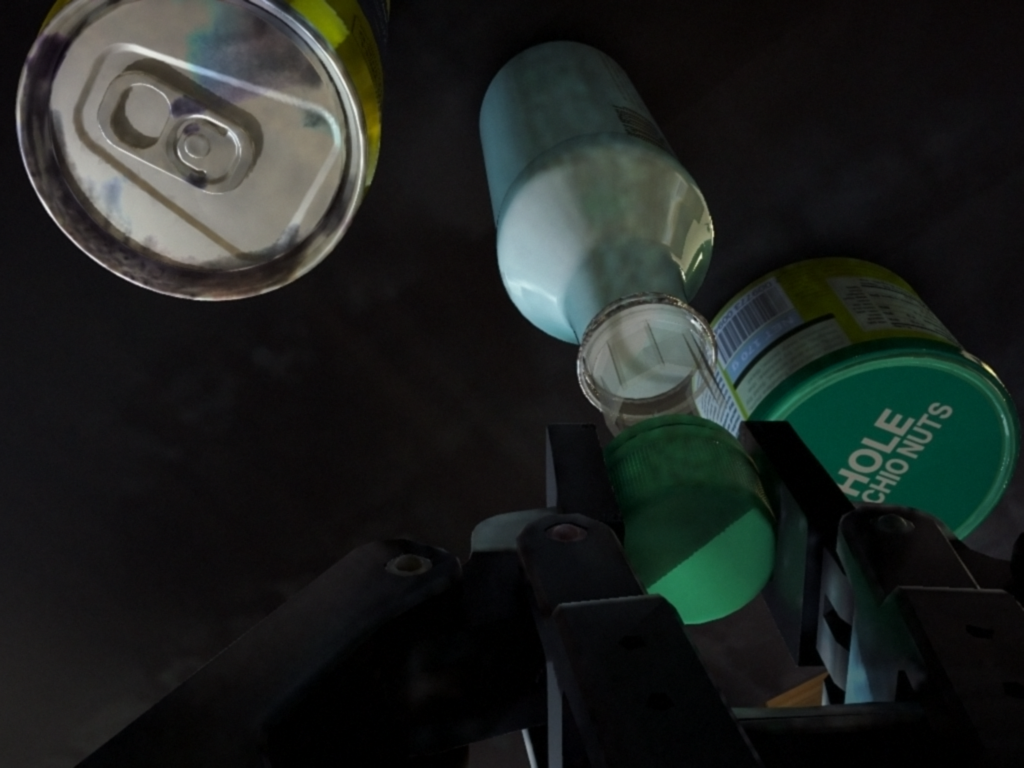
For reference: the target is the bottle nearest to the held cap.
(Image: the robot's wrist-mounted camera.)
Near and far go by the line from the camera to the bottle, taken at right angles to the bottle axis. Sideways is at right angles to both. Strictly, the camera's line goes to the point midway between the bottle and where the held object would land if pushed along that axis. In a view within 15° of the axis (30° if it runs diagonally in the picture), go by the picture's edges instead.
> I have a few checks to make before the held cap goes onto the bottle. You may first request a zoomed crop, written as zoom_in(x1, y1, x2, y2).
zoom_in(480, 270, 800, 590)
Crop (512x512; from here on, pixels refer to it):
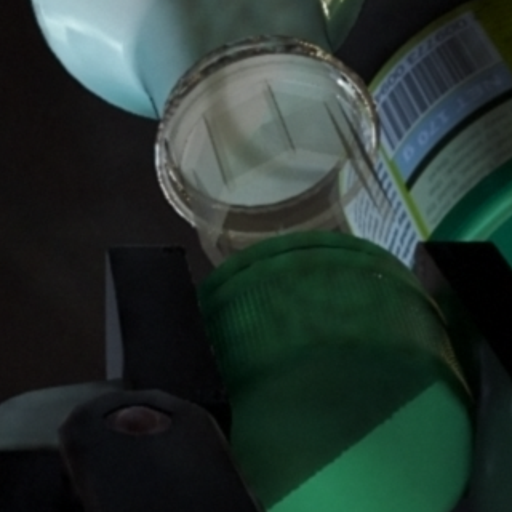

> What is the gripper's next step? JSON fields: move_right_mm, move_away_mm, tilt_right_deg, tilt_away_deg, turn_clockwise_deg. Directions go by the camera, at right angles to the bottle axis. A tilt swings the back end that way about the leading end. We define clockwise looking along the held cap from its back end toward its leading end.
{"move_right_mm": 3.2, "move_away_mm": 2.1, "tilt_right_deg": 1, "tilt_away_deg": 6, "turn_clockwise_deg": 0}

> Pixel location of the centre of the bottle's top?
[298, 231]

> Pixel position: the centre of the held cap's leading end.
[304, 342]

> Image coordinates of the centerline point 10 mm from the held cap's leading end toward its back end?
[322, 400]

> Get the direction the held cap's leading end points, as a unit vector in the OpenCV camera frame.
[-0.03, -0.45, 0.89]

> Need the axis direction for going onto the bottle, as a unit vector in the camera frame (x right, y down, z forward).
[-0.08, -0.53, 0.85]

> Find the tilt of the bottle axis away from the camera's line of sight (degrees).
36

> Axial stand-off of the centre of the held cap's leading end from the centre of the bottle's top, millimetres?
20.6 mm

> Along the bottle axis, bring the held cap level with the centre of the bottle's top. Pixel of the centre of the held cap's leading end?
[265, 225]

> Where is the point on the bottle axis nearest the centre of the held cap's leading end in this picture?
[342, 348]

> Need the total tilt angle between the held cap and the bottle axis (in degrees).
6
